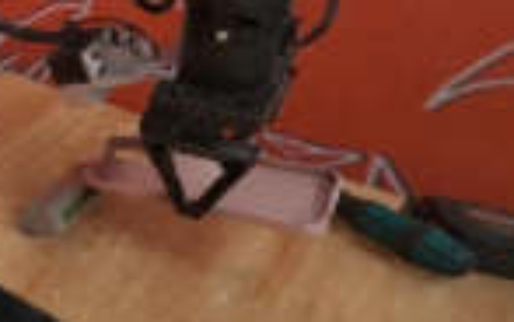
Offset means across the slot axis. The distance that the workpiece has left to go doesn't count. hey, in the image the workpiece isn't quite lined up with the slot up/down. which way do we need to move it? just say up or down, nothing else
down
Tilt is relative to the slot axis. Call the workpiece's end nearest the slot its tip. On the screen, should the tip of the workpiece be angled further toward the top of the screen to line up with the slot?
No
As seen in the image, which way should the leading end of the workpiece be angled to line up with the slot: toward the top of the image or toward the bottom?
bottom
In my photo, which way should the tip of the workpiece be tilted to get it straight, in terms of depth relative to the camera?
Away from the camera
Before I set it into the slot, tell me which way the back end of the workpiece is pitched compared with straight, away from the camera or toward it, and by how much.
Away from the camera by 5°
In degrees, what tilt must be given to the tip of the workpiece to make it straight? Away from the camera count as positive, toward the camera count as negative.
+5°
